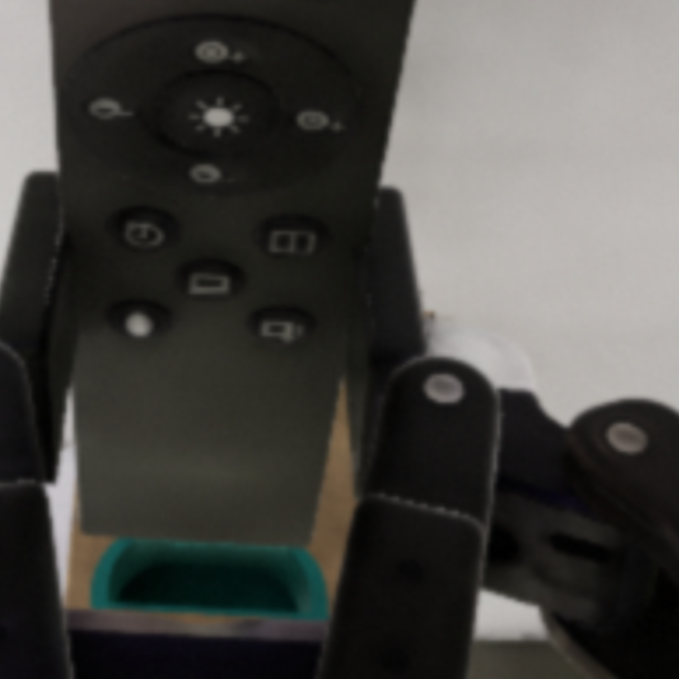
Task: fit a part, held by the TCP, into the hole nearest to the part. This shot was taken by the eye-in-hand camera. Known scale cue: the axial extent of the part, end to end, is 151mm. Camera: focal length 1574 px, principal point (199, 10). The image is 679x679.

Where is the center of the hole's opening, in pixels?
(210, 568)

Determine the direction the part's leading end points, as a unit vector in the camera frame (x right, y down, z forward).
[-0.03, 0.68, 0.73]

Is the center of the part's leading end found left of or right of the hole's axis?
Left

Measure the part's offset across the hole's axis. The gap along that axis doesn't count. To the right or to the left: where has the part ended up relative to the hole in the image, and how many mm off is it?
To the left, 3 mm

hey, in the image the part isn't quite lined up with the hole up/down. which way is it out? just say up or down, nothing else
down

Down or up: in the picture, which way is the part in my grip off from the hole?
down

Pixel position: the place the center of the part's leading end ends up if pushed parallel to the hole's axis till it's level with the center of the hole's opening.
(193, 576)

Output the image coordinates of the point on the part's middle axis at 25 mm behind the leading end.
(201, 431)

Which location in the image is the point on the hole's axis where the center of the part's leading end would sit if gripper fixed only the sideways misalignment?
(216, 496)

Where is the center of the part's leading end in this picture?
(197, 504)

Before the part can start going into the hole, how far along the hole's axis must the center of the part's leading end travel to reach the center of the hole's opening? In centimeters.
Unclear when looking along the axis: roughly 1.8 to 5.1 cm. A look from the side would settle it.

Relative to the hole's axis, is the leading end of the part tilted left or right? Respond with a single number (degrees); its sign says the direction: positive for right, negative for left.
-1

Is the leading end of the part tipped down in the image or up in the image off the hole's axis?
Down

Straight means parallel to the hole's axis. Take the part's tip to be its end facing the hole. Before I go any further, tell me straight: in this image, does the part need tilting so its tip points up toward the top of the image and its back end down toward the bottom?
Yes

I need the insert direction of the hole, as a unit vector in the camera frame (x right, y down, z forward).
[-0.02, 0.55, 0.83]

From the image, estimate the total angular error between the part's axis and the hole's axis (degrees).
9
